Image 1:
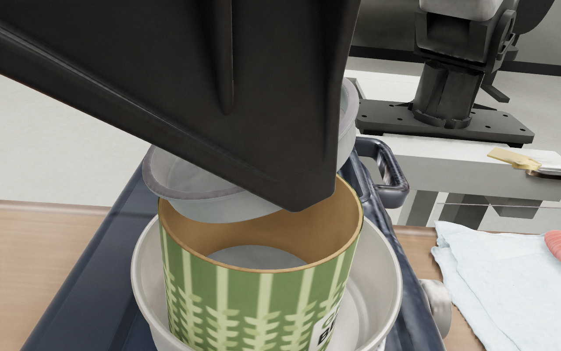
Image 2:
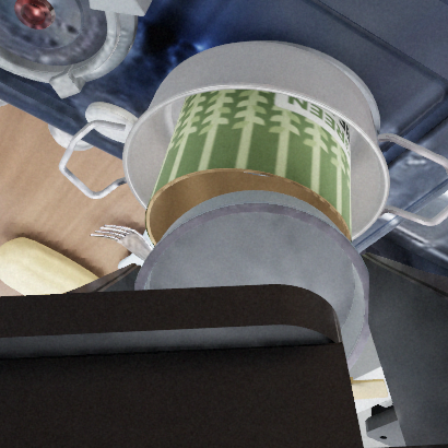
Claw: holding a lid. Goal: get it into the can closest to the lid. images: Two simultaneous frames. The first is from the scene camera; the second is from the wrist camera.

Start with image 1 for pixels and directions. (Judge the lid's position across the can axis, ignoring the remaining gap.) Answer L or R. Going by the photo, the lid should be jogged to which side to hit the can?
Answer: R
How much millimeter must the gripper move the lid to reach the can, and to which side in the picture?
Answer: 2.2 mm to the right
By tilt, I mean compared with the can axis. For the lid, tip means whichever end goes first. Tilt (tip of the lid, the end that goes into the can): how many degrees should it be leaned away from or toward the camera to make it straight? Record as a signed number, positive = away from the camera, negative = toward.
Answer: -4°
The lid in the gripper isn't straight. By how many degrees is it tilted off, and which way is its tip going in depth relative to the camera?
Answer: 4°, tip away from the camera
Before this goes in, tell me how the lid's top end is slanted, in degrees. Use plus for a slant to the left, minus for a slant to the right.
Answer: +23°
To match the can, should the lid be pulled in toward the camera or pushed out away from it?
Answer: Pulled in
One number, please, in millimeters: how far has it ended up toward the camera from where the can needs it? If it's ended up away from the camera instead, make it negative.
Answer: -3.0 mm
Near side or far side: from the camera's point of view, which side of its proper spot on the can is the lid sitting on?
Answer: Far side
